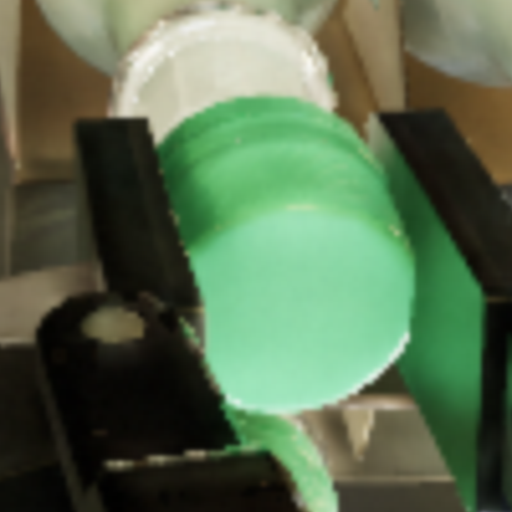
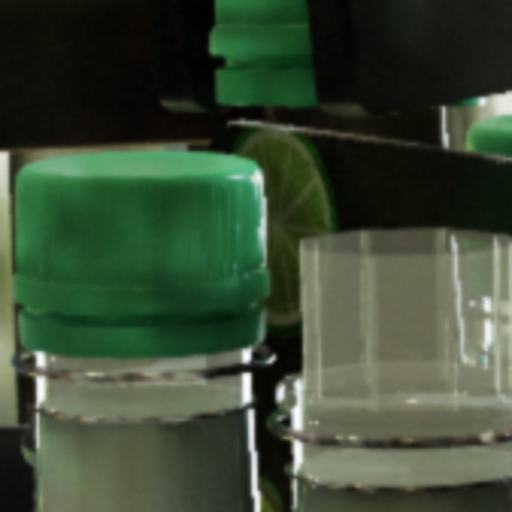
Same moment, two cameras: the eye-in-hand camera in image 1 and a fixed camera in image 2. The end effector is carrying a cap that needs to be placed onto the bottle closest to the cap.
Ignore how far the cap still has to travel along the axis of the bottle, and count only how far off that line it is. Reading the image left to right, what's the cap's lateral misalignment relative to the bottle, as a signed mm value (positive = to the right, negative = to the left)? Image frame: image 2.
-5.0 mm

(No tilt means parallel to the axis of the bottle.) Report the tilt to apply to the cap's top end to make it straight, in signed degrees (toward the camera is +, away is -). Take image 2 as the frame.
+5°

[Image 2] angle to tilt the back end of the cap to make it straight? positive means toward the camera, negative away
+5°

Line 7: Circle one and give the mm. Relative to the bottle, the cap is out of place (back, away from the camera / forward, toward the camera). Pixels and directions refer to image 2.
Forward, toward the camera, 2.8 mm

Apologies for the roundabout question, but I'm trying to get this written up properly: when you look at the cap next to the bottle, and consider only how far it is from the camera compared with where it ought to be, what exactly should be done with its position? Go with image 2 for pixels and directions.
Move it farther from the camera

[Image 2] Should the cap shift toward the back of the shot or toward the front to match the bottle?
Toward the back
